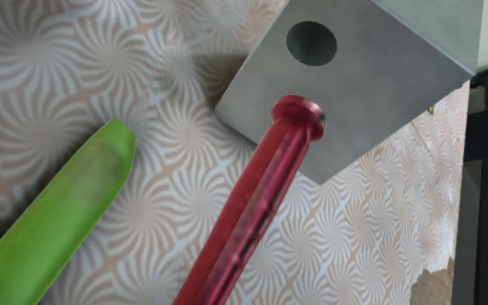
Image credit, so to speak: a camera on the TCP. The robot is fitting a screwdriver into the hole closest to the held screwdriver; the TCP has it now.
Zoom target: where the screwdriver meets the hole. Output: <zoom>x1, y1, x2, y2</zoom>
<zoom>150, 5, 450, 305</zoom>
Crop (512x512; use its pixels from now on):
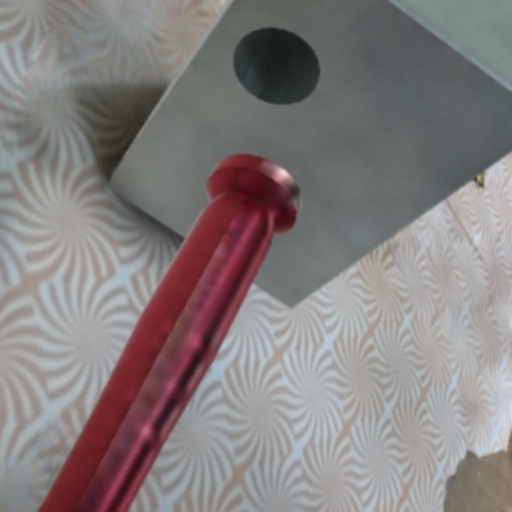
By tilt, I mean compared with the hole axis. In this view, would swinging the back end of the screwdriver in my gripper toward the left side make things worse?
Yes
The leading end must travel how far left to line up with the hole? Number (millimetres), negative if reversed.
5.5
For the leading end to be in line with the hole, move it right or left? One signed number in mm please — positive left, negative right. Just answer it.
5.5
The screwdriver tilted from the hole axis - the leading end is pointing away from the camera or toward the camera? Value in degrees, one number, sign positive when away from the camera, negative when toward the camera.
-5
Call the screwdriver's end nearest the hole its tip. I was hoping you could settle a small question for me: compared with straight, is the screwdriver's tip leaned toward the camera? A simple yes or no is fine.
Yes
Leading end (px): (259, 185)
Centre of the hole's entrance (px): (275, 67)
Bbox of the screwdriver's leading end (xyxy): [216, 148, 305, 219]
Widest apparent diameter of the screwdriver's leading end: 96 px
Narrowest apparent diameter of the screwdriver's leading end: 61 px
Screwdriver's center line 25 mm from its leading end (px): (185, 322)
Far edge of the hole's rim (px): (261, 100)
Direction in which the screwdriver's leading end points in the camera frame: [0.44, -0.73, 0.53]
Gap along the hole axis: 25.5 mm
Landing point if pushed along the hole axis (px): (306, 82)
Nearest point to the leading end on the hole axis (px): (224, 168)
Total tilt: 6°
